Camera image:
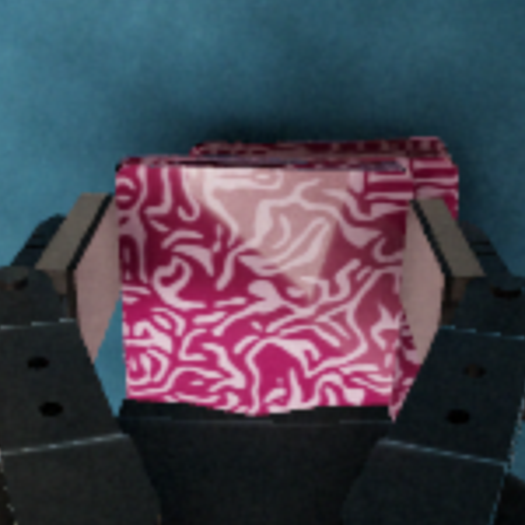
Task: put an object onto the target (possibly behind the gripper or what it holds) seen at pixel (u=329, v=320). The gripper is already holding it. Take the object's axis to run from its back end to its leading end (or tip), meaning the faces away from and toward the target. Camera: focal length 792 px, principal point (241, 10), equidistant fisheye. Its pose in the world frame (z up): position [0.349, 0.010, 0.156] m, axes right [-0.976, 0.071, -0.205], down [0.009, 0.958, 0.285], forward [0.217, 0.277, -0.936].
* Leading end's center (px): (257, 342)
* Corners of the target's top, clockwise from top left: (190, 154), (460, 157), (441, 446), (226, 435)
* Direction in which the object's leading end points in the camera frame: [0.04, -0.20, 0.98]
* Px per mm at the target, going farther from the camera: 3.2
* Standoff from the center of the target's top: 18.6 mm
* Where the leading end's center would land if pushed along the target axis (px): (272, 292)

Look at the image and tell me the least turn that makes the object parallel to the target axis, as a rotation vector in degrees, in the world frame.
[-5, 10, 0]

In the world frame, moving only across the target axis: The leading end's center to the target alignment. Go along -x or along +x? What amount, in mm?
13.2 mm -x

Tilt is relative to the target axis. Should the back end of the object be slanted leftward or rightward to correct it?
It should be slanted leftward.

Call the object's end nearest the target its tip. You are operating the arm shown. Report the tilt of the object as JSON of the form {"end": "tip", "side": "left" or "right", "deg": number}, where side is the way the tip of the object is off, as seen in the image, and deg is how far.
{"end": "tip", "side": "left", "deg": 8.8}

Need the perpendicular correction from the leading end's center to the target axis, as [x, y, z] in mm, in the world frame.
[-13.2, 7.7, 0.0]

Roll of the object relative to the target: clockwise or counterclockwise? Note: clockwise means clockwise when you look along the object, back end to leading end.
Clockwise

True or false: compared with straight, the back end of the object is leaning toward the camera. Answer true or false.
true

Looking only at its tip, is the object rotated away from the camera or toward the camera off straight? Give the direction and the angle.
Away from the camera, 6.6°

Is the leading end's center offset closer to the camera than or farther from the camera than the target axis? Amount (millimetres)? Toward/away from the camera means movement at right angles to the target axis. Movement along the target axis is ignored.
4.7 mm closer
